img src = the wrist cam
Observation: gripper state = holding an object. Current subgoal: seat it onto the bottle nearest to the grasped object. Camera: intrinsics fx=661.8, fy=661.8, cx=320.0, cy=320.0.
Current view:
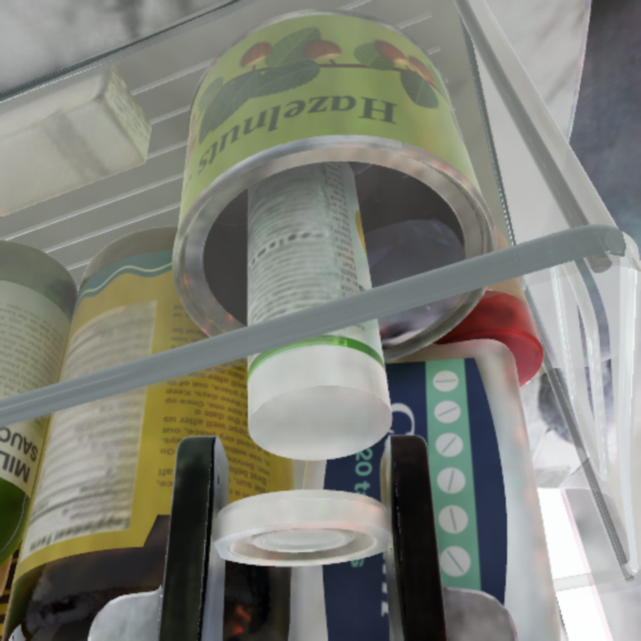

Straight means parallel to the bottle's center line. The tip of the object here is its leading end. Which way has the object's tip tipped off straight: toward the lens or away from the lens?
Toward the lens, by 8°.
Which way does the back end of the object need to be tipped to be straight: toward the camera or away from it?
The back end needs to be tipped toward the camera.
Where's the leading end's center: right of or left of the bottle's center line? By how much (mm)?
Left, 4.5 mm
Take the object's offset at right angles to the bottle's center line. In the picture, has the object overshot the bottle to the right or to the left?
It has overshot to the left.
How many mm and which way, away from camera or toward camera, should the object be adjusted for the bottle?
2.1 mm toward the camera.
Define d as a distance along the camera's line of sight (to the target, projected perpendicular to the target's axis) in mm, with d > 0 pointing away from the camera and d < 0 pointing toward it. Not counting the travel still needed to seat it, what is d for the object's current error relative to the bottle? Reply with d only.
2.1
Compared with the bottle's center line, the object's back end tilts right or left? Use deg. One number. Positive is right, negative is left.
-1
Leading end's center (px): [302, 515]
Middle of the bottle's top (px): [320, 426]
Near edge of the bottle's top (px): [319, 385]
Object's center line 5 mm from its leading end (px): [303, 542]
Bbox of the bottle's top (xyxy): [248, 385, 392, 461]
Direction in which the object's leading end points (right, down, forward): [-0.04, -0.85, 0.52]
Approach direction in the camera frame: [-0.06, -0.77, 0.64]
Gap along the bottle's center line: 17.3 mm
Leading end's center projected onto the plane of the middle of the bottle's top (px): [298, 433]
